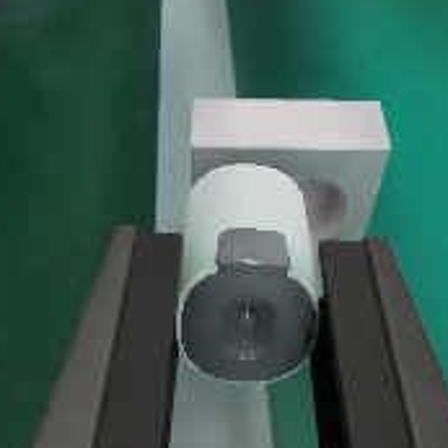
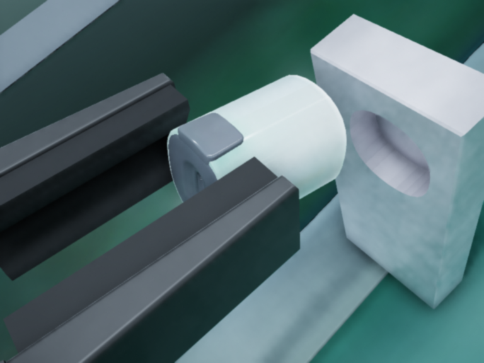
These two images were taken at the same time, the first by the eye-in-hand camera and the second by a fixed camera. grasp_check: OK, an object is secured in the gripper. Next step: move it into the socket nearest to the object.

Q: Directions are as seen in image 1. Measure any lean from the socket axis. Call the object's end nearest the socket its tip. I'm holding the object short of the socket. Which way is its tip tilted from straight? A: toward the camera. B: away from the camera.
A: B
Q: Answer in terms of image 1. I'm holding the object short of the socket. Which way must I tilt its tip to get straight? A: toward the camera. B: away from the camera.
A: A
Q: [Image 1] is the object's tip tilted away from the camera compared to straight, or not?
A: yes
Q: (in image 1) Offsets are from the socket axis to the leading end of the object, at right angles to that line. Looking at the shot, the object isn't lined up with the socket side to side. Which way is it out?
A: Left
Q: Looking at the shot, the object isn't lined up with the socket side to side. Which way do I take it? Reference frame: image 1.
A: Right
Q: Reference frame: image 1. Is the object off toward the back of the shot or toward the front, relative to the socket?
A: Toward the front
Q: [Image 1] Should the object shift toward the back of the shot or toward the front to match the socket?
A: Toward the back
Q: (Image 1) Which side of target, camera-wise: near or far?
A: Near.
